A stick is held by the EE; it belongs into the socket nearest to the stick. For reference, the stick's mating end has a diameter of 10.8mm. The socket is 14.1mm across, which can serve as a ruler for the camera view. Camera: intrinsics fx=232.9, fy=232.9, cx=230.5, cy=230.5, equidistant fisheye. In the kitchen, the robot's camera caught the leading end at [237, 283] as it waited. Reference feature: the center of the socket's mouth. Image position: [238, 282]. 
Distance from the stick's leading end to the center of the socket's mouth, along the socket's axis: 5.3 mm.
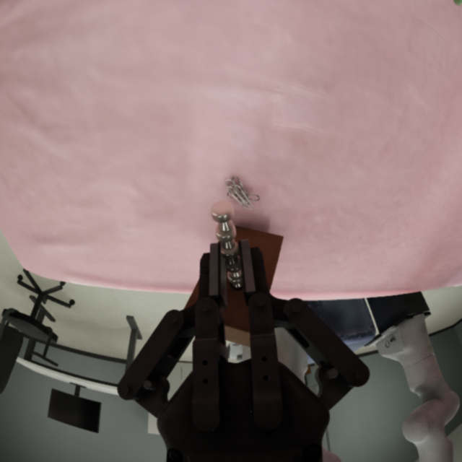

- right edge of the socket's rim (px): [247, 283]
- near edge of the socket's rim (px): [238, 290]
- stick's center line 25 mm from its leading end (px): [233, 267]
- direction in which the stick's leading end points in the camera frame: [0.14, 0.64, 0.75]
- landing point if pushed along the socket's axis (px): [237, 287]
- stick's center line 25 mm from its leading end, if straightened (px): [238, 264]
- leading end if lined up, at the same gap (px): [238, 279]
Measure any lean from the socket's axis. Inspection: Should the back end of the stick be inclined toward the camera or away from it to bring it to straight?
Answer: The back end should be inclined 5.9° away from the camera.
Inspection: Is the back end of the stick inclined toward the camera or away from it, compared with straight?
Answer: The back end is inclined 5.9° toward the camera.
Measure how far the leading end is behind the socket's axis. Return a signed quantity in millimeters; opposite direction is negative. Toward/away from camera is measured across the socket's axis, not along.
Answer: -4
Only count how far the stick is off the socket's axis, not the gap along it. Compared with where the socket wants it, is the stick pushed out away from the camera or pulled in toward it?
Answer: Pulled in
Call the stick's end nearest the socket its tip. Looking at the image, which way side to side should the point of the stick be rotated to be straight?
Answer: Left
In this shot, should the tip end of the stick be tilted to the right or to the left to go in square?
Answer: It should be tilted to the left.
